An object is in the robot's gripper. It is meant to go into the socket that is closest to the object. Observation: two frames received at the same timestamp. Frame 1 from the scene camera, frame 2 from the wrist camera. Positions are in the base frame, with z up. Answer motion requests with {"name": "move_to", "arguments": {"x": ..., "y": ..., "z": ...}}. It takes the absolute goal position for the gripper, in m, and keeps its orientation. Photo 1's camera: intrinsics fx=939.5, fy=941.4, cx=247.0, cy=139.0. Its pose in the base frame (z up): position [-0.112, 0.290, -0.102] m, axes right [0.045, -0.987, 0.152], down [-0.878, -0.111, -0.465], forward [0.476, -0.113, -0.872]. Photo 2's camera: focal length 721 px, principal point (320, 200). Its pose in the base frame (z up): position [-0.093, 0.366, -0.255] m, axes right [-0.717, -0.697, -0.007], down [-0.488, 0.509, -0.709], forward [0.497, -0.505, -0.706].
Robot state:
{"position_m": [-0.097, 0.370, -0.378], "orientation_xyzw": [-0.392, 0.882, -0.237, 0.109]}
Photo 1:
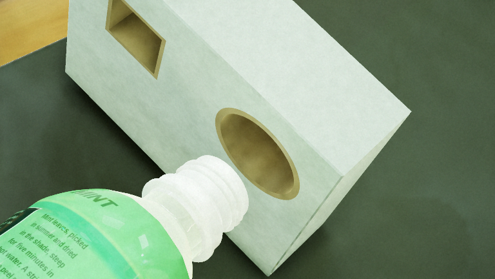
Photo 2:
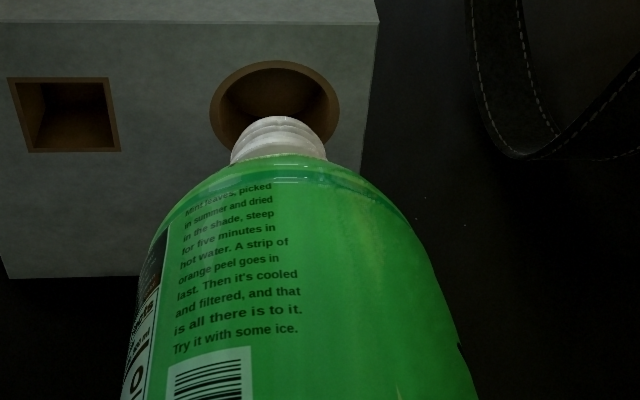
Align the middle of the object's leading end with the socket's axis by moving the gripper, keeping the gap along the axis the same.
{"name": "move_to", "arguments": {"x": -0.097, "y": 0.370, "z": -0.378}}
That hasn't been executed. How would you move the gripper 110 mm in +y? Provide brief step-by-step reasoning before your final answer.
Now at [-0.097, 0.370, -0.378]
Move by [0.000, 0.110, 0.000]
x: -0.097 + 0.000 = -0.097
y: 0.370 + 0.110 = 0.480
z: -0.378 + 0.000 = -0.378
Answer: {"name": "move_to", "arguments": {"x": -0.097, "y": 0.480, "z": -0.378}}
